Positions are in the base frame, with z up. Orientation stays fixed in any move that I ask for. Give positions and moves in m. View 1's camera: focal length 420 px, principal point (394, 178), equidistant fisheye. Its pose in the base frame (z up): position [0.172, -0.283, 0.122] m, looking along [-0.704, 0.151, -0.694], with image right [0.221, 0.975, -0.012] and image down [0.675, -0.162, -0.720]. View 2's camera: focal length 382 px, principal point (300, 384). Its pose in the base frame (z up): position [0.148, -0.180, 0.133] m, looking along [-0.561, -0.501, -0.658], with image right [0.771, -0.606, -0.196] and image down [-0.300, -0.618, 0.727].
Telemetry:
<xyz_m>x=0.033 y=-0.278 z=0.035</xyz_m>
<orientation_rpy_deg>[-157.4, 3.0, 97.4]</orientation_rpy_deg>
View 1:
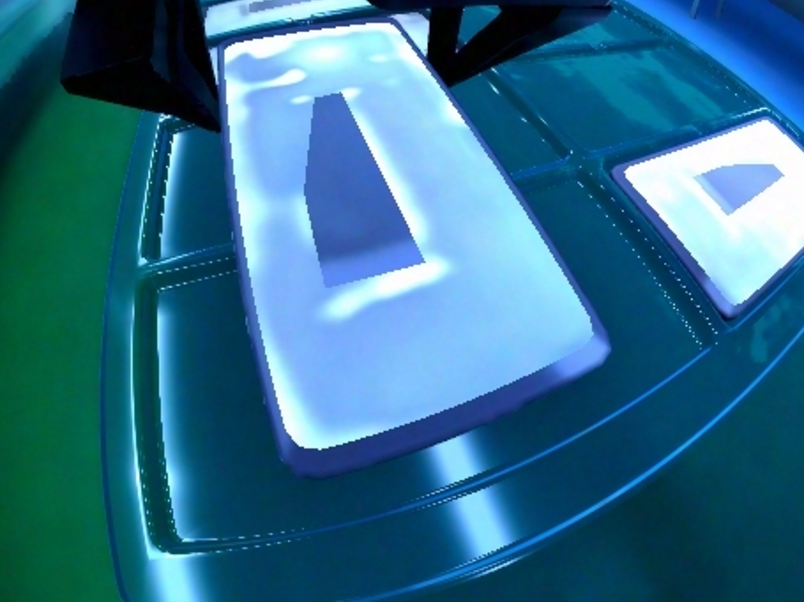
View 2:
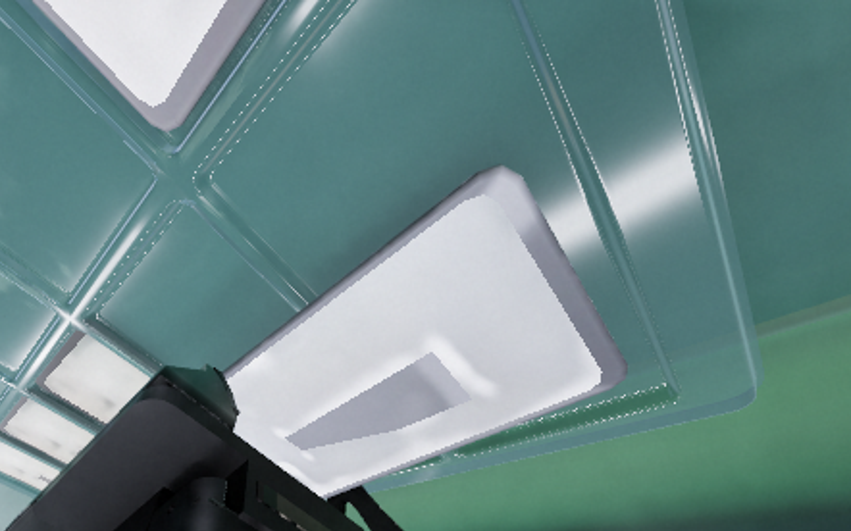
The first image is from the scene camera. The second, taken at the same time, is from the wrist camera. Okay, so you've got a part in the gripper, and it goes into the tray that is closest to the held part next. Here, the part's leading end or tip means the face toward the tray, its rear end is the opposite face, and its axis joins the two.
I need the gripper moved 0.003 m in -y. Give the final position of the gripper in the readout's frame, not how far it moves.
x=0.033 y=-0.281 z=0.035
